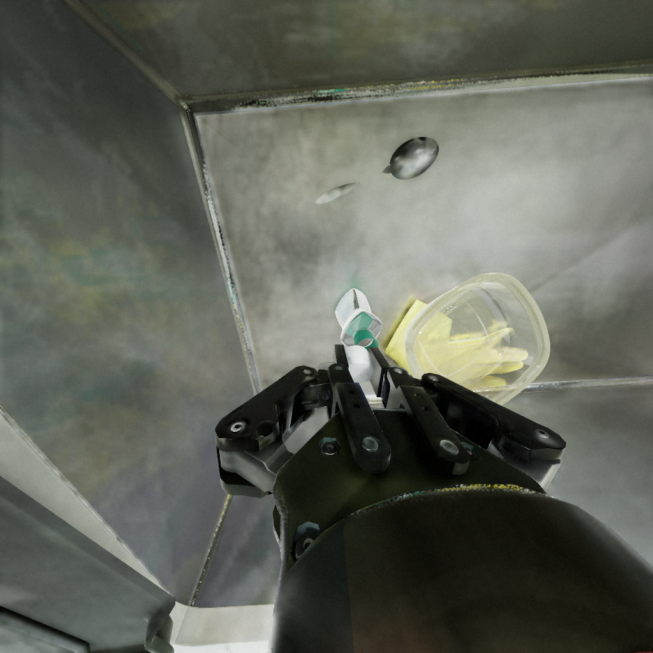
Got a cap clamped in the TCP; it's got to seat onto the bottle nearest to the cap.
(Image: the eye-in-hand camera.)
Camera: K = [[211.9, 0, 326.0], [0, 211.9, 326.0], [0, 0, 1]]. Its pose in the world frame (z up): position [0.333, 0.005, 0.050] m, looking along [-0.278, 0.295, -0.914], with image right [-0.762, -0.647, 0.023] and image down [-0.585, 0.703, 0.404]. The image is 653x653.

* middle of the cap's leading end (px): [354, 356]
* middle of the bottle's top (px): [367, 347]
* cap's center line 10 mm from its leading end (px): [356, 365]
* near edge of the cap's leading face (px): [350, 345]
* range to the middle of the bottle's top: 19.3 cm
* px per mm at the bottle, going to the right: 1.1
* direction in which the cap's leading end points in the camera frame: [-0.03, -0.55, 0.83]
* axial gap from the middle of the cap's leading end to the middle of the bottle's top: 22.2 mm
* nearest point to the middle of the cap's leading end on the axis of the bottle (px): [372, 361]
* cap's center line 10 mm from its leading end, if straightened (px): [356, 363]
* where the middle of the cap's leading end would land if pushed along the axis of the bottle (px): [350, 343]
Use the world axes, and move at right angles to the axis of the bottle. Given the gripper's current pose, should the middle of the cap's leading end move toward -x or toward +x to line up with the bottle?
-x
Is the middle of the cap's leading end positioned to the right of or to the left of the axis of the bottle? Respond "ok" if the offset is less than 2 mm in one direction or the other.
left
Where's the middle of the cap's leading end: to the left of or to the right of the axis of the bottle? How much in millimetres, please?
12.6 mm left
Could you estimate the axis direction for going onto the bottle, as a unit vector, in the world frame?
[0.00, 0.00, -1.00]
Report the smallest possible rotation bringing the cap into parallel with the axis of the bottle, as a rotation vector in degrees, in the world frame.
[7, 6, 0]
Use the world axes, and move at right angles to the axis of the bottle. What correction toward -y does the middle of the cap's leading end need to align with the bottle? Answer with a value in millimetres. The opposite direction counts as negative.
6.3
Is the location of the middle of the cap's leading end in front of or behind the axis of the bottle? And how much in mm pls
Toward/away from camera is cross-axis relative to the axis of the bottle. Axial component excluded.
9.1 mm in front
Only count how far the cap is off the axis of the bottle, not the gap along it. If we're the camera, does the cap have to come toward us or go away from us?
away from us
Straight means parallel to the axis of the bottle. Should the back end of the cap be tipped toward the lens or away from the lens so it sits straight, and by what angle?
Toward the lens, 9.1°
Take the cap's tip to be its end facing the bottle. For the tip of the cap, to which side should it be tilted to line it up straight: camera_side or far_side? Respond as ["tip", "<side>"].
["tip", "far_side"]
